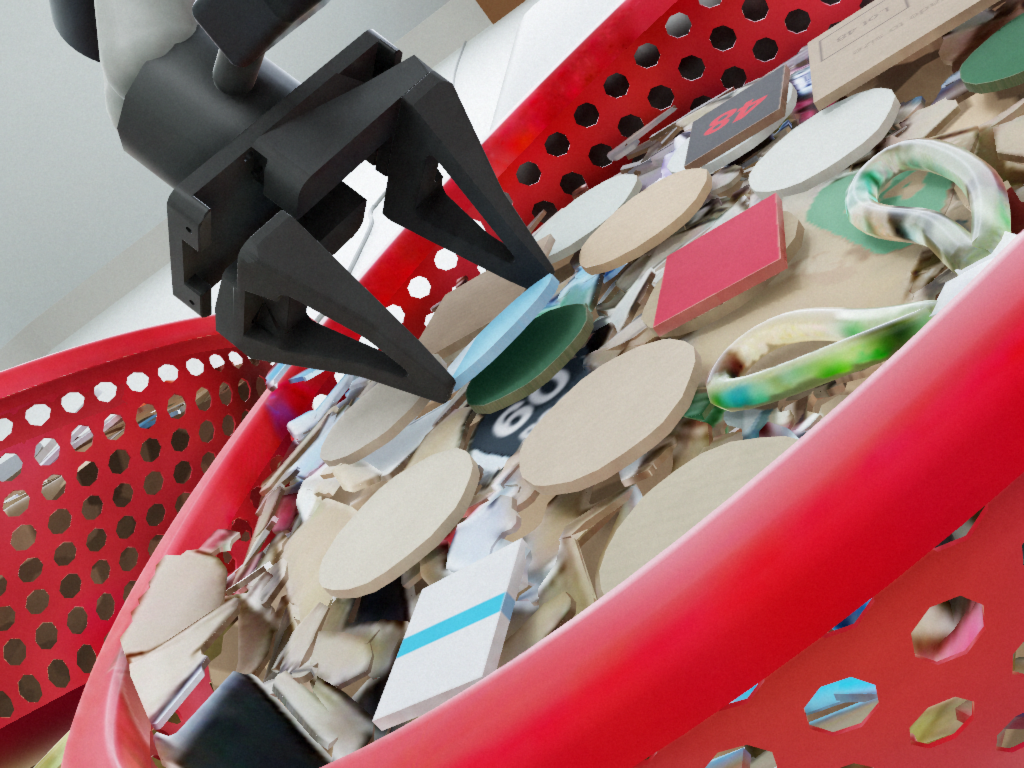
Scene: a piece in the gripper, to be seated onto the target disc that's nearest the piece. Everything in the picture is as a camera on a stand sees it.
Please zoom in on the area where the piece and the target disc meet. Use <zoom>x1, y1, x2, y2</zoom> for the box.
<zoom>410, 260, 640, 490</zoom>
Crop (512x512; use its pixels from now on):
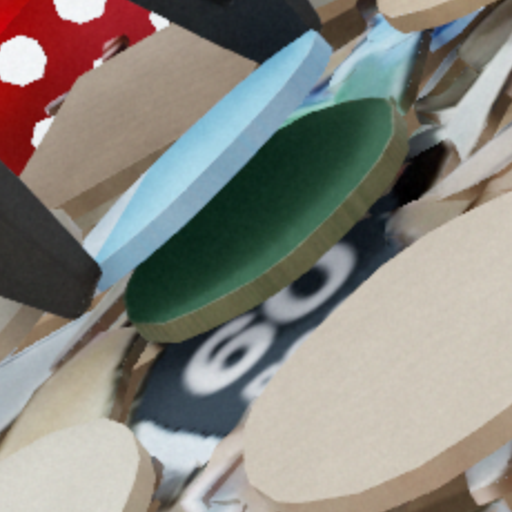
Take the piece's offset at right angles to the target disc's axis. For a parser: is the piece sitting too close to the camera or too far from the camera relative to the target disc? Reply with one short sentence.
It is too far from the camera.
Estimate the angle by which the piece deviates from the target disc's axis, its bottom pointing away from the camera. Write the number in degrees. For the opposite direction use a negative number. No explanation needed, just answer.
-10
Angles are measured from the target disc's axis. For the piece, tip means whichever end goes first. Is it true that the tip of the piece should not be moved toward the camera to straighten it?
Yes
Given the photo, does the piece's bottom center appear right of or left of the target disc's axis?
Left
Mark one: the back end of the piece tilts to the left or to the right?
left
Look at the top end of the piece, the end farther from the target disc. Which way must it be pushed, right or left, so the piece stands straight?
Right
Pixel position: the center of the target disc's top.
(253, 209)
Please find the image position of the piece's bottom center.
(201, 175)
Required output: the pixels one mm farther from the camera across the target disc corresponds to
2.0
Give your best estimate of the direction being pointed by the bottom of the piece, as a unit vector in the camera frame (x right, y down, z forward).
[0.69, 0.71, 0.15]
